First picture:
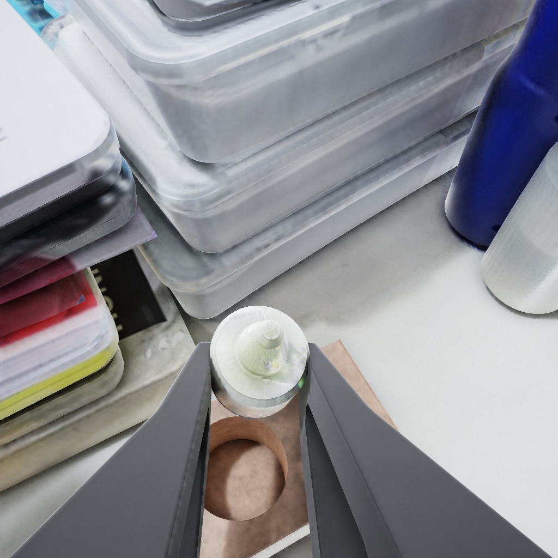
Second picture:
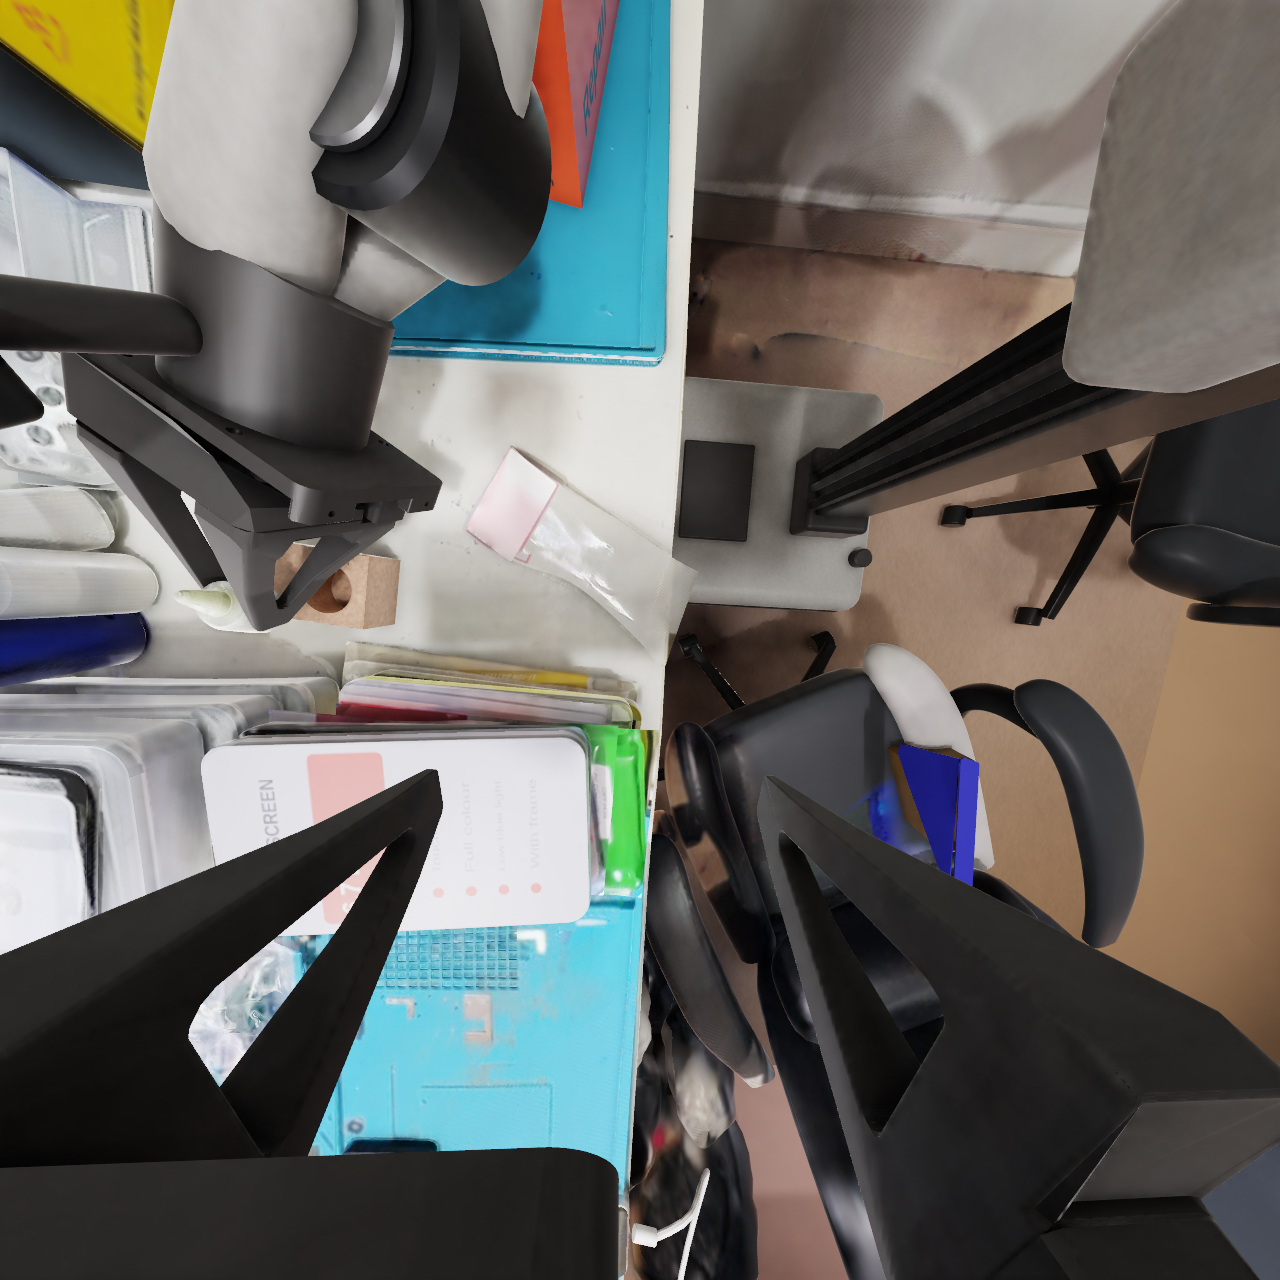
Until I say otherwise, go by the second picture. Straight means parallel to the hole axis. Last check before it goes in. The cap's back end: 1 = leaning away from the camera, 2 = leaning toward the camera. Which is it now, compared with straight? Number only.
2

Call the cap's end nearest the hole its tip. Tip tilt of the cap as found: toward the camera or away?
As found, the tip is tilted 2° away from the camera.

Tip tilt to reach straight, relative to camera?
2° toward the camera.

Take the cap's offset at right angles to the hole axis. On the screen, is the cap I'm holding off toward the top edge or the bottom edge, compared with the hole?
bottom

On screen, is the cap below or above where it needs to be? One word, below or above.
below

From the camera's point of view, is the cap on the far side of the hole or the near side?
The far side

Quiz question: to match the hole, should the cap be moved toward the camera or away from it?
Toward it

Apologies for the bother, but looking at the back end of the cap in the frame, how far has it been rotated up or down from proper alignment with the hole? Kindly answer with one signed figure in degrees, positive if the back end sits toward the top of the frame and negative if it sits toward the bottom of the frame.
+11°
